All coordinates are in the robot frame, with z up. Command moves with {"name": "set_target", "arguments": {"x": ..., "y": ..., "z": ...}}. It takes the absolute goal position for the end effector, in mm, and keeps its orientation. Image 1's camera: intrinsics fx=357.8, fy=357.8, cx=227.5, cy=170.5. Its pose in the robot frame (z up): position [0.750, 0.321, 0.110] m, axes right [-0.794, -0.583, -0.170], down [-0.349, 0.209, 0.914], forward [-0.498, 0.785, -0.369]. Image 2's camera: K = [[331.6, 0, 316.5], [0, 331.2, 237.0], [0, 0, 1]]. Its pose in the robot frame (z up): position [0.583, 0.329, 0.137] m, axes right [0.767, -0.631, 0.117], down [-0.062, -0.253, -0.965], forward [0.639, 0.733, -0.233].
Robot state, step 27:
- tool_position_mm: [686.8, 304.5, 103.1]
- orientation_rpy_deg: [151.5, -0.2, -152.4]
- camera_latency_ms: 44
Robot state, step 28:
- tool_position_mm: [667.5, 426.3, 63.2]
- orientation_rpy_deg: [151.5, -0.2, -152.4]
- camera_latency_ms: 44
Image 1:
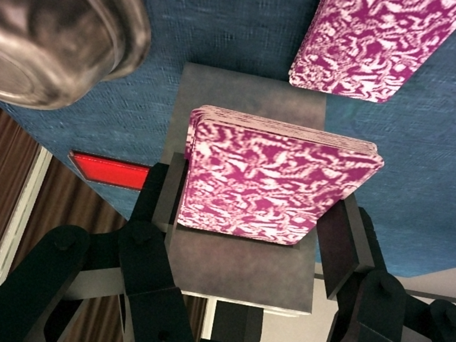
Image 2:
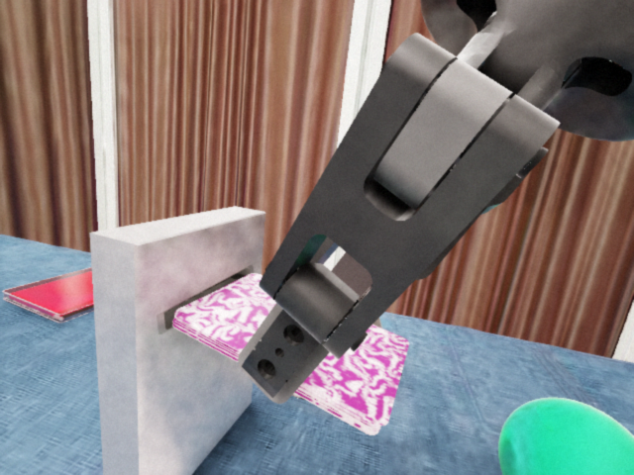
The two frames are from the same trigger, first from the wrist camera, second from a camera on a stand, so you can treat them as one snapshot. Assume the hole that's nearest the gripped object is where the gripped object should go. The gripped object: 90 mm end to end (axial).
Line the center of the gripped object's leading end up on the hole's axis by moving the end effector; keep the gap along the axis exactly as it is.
{"name": "set_target", "arguments": {"x": 667.8, "y": 426.5, "z": 62.7}}
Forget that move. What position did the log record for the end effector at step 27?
[686.8, 304.5, 103.1]
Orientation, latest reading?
[151.5, -0.2, -152.4]
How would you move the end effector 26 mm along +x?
{"name": "set_target", "arguments": {"x": 693.5, "y": 426.3, "z": 63.2}}
